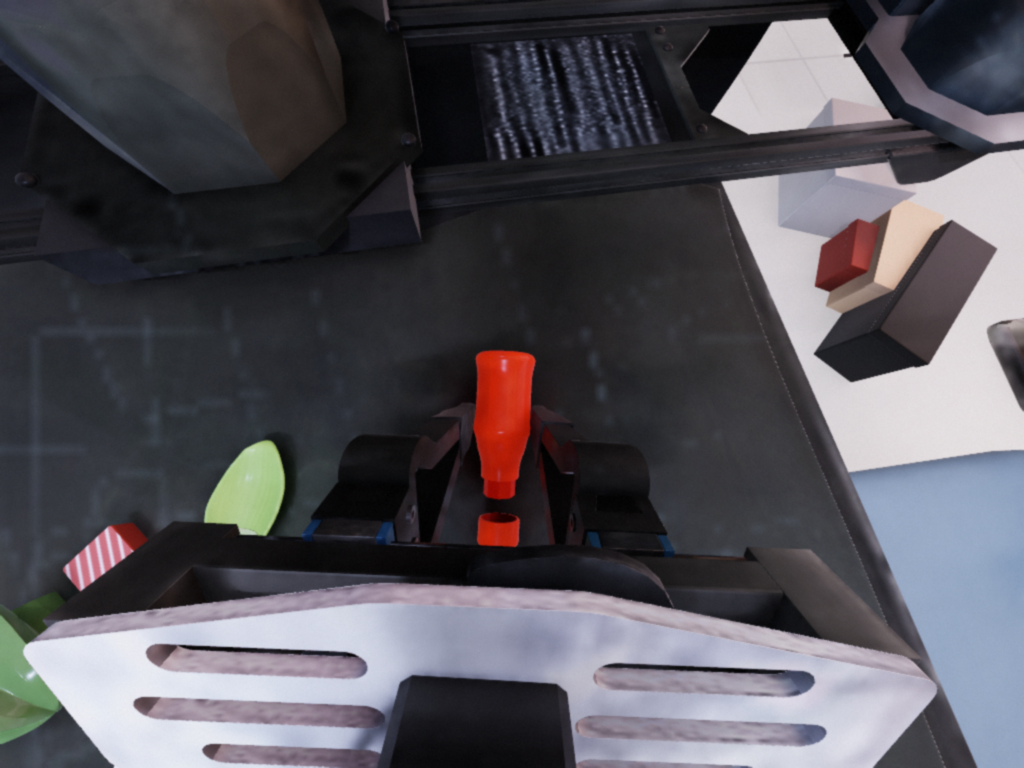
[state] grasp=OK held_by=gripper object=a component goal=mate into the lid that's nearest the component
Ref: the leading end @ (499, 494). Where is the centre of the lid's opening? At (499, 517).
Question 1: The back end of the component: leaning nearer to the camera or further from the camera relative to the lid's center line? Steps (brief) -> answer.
If it were straight, the component would be seen about 79° from end-on
It's seen about 72° from end-on
Its back end leans 79 - 72 = 7° nearer to the camera, so its leading end points further from the camera
Answer: nearer
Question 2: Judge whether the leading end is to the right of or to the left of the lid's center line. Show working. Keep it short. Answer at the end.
Leading end at (499, 494), lid at (499, 517)
Gap along the axis ≈ 10.9 mm
Pushed straight in, it lands at (497, 516)
Its miss has a component of 1.5 px to the left
Scale that way ≈ 2.0 px/mm
Offset = 1.5 / 2.0 = 0.8 mm
Answer: left
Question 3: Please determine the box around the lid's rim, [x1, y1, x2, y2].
[482, 513, 516, 522]
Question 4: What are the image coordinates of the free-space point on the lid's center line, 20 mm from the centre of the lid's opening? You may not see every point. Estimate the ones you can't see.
(501, 476)
